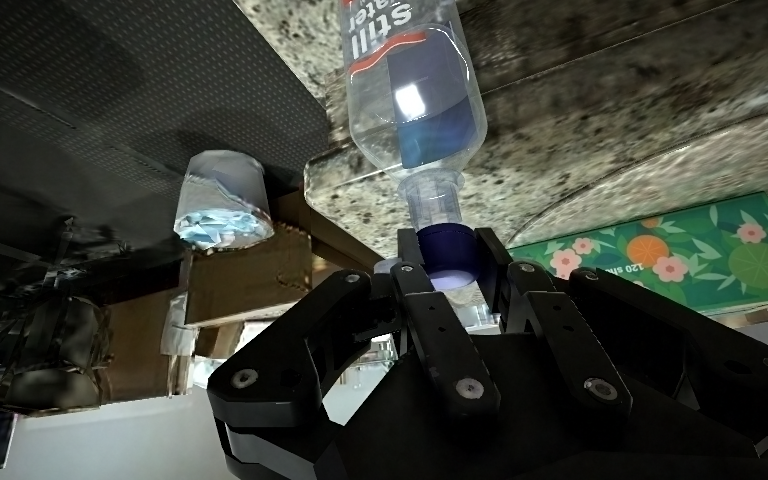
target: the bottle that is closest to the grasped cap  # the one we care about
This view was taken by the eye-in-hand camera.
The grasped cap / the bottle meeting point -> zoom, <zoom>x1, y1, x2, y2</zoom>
<zoom>370, 200, 470, 300</zoom>
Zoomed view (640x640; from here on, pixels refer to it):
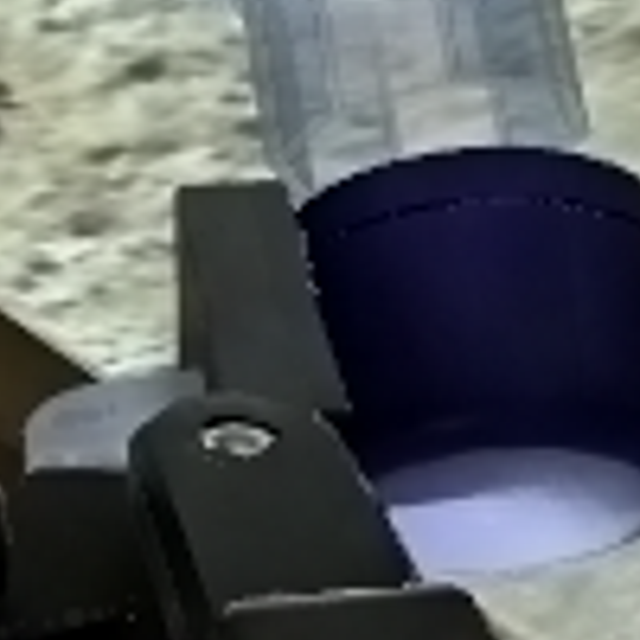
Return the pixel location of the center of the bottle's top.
(429, 149)
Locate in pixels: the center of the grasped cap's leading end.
(470, 248)
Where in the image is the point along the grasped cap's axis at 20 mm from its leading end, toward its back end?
(495, 506)
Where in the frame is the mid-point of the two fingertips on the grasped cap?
(461, 318)
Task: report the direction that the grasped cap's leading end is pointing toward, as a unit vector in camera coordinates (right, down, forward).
[-0.01, -0.88, 0.48]
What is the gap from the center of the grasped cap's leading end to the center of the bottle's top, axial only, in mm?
7 mm
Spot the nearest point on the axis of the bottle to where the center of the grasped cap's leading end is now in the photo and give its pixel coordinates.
(445, 239)
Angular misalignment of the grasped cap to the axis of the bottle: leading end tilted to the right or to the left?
Right
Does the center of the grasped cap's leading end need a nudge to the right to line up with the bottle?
No
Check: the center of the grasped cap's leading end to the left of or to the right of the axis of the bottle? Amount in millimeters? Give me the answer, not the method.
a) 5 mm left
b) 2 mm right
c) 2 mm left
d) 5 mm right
b
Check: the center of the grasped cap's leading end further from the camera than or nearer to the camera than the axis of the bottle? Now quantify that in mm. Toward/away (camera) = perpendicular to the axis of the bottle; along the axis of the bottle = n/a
Further, 3 mm
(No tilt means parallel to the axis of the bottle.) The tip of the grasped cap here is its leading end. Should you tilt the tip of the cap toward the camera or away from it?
toward
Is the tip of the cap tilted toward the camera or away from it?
away
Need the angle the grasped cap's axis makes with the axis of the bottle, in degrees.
8°
